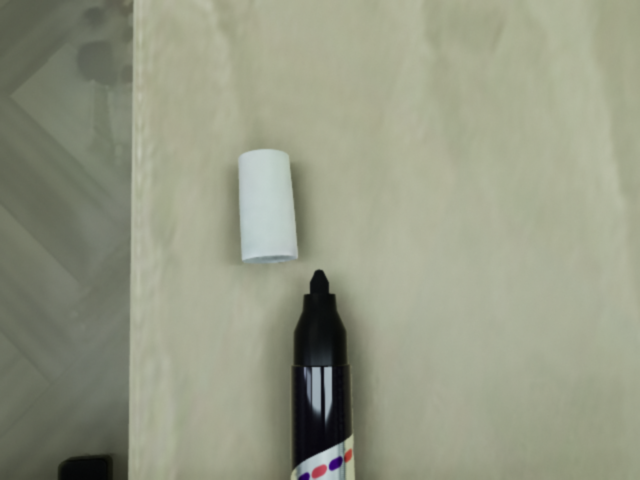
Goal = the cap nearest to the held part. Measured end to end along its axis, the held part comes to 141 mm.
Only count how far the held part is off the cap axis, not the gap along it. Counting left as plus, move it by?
12.2 mm

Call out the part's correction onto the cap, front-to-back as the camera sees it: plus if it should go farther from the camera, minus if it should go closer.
+3.6 mm

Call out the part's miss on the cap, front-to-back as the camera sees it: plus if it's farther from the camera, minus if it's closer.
-3.6 mm

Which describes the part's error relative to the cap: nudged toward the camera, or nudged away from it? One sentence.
It's nudged toward the camera.

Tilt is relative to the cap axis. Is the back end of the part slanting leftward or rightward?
It slants leftward.

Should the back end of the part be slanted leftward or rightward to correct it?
It should be slanted rightward.

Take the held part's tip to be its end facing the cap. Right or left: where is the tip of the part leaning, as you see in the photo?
right
